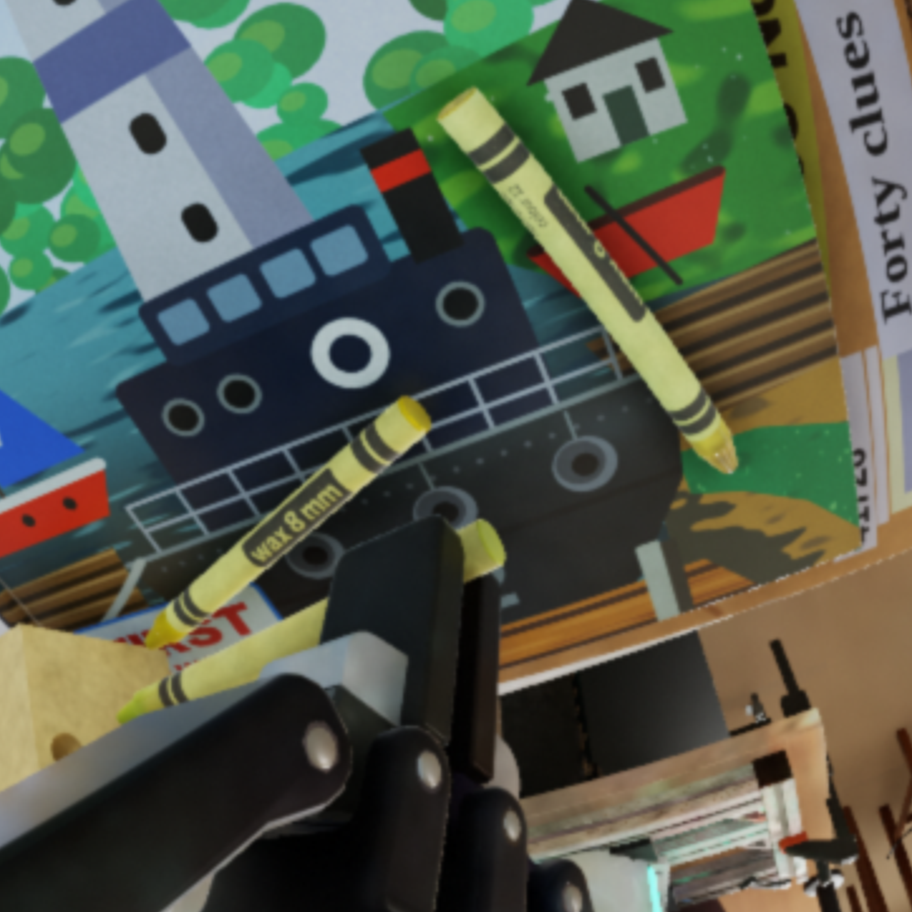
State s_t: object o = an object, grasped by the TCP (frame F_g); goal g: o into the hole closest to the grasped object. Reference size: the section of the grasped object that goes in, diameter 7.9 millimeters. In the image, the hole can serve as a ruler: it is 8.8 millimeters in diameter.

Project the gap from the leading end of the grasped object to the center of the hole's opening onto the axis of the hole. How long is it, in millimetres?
6.9 mm
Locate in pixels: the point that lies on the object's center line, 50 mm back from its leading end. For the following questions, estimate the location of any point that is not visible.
(294, 639)
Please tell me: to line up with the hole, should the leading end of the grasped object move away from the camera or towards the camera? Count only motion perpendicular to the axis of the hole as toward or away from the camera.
Towards
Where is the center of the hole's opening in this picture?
(67, 752)
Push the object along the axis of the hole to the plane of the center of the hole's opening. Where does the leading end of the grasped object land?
(100, 728)
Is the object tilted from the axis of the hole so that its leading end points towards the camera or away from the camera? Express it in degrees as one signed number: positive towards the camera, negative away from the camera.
-1
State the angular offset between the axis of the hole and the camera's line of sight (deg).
40 degrees
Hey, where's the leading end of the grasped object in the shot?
(120, 719)
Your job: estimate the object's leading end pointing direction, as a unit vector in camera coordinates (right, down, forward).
[-0.78, 0.48, 0.41]
